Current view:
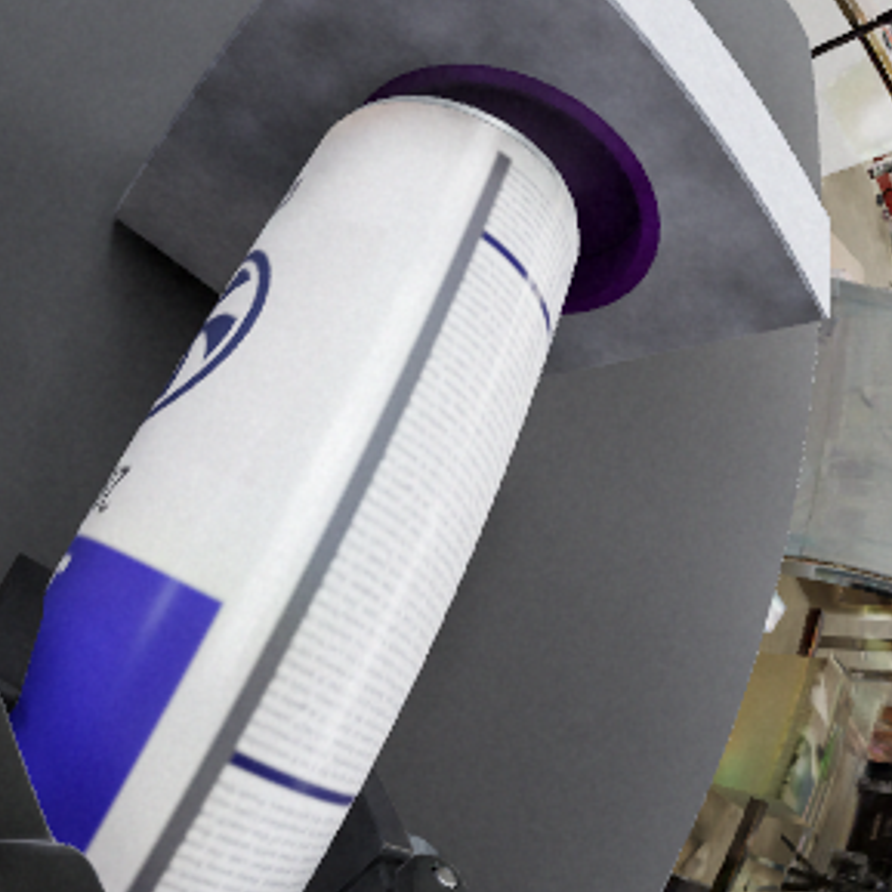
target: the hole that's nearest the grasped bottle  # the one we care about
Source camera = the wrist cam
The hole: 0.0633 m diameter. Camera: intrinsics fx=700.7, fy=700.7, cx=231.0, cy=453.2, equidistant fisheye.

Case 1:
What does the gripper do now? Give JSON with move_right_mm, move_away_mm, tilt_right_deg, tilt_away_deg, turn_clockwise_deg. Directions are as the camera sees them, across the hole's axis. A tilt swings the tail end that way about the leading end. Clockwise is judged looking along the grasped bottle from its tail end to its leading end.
{"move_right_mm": 9.7, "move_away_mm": -3.3, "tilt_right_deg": -1, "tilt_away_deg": 0, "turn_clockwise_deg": 0}

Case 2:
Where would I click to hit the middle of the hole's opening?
(497, 204)

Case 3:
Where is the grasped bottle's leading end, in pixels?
(448, 203)

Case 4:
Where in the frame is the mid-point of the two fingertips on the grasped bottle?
(167, 674)

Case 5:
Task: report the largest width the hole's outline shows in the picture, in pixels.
295

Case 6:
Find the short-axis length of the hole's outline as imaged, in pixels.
198

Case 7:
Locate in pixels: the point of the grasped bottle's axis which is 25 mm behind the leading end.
(408, 287)

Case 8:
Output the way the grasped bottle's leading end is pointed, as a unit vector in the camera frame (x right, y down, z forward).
[0.47, -0.84, 0.28]

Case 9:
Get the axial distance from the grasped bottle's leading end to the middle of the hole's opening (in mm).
3.3

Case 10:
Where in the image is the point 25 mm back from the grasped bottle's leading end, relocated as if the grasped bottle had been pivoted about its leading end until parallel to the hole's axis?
(406, 286)

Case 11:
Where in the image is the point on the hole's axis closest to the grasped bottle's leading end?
(493, 214)

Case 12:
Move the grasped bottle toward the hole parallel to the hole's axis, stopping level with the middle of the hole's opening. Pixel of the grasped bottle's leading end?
(452, 193)
